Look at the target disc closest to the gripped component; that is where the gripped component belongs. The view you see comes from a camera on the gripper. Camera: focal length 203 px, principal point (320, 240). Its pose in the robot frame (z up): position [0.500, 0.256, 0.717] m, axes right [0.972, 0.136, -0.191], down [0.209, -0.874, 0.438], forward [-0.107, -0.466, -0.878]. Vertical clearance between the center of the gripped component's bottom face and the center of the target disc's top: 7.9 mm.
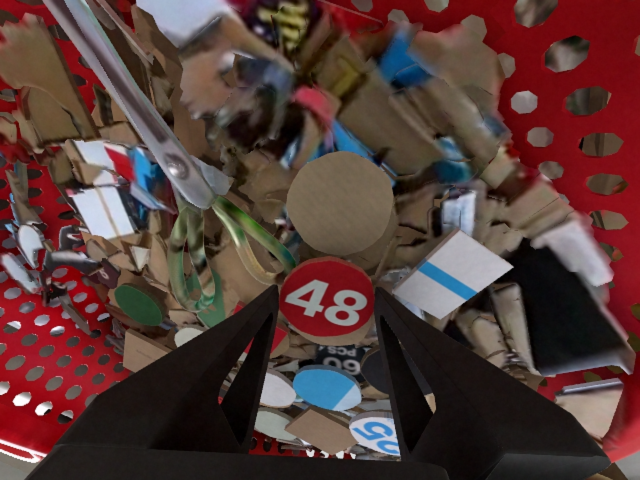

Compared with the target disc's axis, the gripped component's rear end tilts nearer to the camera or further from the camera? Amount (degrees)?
2.0° nearer
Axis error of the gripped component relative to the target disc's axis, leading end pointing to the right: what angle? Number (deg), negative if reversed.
-8.9
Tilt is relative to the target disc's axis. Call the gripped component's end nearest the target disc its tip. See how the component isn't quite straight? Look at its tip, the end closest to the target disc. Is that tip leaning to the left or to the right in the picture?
Left
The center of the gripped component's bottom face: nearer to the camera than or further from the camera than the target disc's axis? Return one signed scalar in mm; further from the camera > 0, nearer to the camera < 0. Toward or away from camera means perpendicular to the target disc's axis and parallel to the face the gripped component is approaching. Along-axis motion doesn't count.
-22
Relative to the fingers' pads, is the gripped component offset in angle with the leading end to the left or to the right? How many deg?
Can't tell exactly from this view: somewhere between 30.0° left and 8.0° right. A closer look or another angle would help.
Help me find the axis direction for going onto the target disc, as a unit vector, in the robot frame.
[0.00, 0.00, -1.00]
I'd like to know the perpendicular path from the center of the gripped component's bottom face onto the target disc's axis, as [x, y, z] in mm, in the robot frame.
[2.8, -22.1, 0.0]
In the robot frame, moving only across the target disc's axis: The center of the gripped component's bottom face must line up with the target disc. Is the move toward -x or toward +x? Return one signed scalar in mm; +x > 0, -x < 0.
3
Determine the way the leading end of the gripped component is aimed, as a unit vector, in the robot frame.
[-0.16, -0.03, -0.99]
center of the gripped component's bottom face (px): (326, 298)
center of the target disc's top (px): (327, 315)
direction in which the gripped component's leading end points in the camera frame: [0.03, -0.44, 0.90]
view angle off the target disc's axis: 47.4°
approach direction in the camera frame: [0.19, -0.44, 0.88]
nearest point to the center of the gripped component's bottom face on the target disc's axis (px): (325, 325)
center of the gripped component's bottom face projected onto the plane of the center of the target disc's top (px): (328, 289)
